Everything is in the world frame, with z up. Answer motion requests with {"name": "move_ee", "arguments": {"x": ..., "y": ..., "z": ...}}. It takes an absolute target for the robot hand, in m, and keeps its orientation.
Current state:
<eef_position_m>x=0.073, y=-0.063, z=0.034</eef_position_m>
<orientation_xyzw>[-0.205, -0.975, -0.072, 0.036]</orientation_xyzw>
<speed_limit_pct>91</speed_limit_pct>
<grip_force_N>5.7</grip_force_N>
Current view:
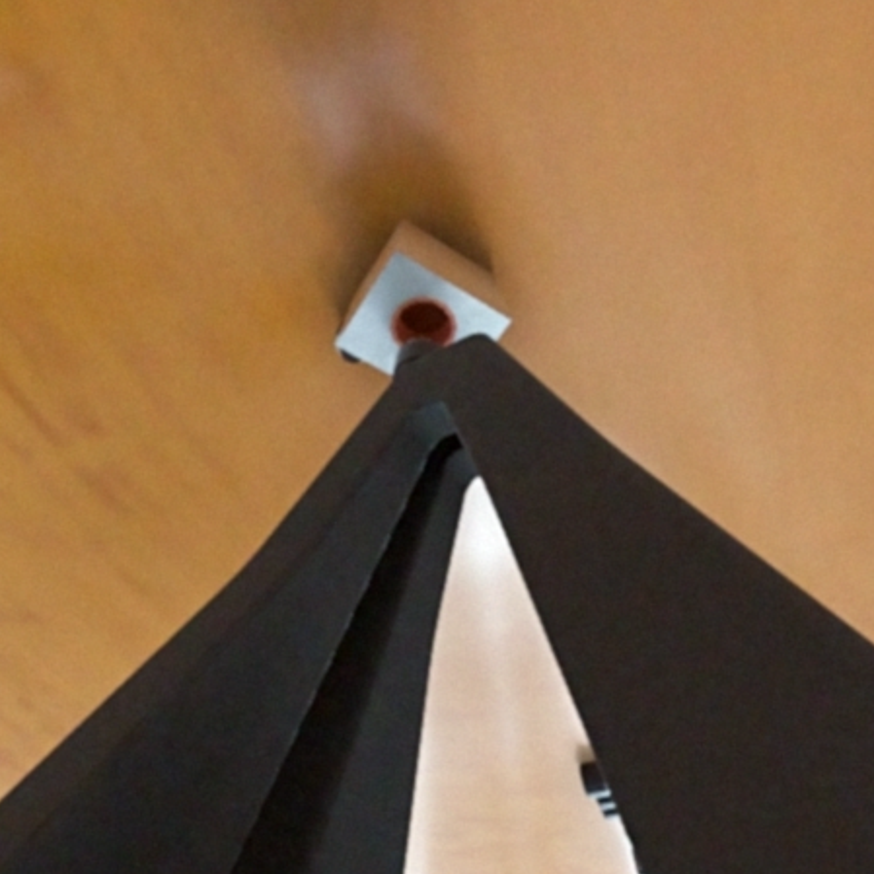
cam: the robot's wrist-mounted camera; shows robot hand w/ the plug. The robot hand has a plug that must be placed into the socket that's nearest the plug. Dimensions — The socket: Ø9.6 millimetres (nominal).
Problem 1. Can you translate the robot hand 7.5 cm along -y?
{"name": "move_ee", "arguments": {"x": 0.073, "y": -0.138, "z": 0.034}}
